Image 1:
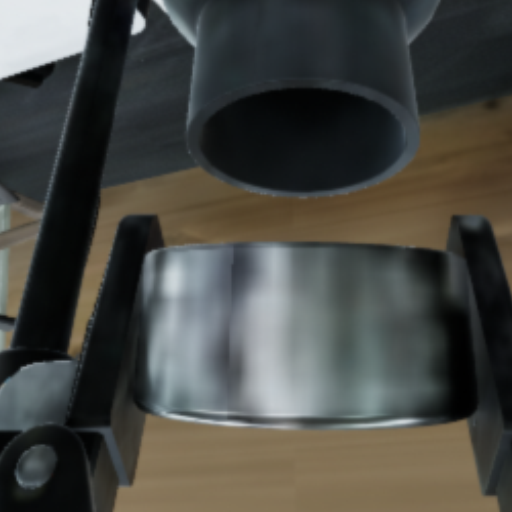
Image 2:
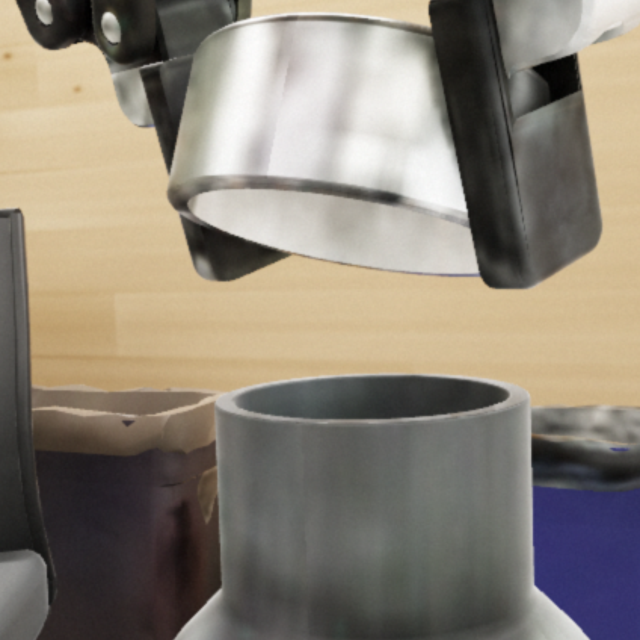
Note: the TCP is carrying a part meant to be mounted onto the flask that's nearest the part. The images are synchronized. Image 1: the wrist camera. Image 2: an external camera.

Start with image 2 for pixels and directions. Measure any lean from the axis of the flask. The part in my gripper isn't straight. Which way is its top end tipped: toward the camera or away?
Away from the camera.
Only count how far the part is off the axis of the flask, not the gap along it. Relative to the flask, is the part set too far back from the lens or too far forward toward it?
Too far forward toward the lens, 3 mm.
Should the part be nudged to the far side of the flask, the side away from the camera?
Yes
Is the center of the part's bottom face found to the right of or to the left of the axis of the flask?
left
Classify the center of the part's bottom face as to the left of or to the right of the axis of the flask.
left
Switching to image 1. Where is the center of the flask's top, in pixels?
(302, 146)
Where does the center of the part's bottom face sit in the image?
(303, 257)
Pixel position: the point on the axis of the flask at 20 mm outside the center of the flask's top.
(304, 241)
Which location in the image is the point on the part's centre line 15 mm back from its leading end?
(304, 351)
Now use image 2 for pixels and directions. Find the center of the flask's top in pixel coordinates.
(369, 394)
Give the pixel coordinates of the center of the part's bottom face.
(348, 236)
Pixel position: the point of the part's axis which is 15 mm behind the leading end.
(365, 140)
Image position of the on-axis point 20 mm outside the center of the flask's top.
(365, 264)
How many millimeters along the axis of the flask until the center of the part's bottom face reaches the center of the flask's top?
24 mm
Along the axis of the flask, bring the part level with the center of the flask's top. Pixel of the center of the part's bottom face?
(354, 397)
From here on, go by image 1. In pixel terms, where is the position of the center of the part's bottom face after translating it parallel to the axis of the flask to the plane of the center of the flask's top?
(301, 137)
